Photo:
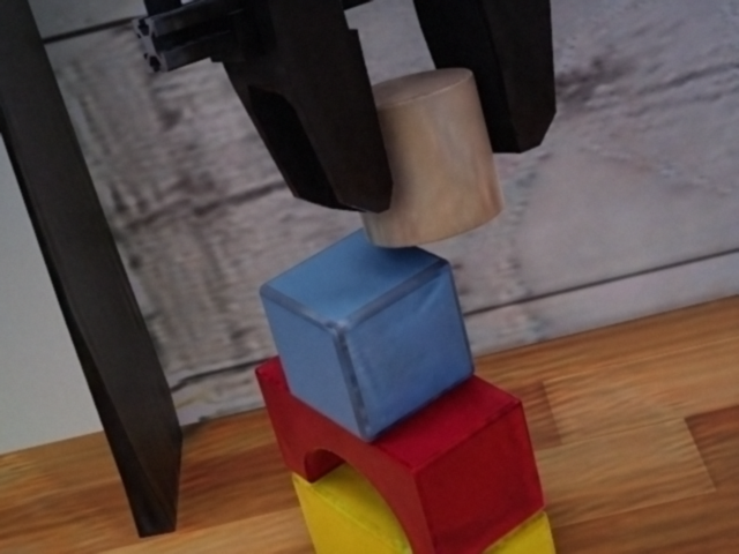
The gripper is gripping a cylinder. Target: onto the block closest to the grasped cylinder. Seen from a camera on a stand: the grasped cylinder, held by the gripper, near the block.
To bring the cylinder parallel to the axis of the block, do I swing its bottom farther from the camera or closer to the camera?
farther
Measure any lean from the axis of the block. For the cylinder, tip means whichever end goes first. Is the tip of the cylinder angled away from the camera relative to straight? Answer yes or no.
no
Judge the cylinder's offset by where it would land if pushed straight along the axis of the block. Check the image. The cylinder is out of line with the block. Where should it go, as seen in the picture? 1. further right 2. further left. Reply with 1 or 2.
2
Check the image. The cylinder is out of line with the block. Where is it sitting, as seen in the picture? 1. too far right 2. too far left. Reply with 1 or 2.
1
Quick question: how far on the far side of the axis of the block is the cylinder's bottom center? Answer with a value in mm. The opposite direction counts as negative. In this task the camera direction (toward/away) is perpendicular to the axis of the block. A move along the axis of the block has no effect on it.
4.1
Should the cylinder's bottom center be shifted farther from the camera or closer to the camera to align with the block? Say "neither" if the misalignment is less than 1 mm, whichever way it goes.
closer
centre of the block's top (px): (351, 272)
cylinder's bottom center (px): (435, 222)
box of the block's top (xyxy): [254, 220, 452, 329]
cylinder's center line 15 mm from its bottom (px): (417, 153)
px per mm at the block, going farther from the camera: 2.4
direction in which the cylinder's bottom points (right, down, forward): [0.25, 0.92, 0.28]
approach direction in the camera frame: [0.23, 0.84, 0.50]
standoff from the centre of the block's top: 4.0 mm
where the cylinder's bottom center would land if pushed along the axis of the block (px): (439, 239)
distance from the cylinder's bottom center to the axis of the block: 19.6 mm
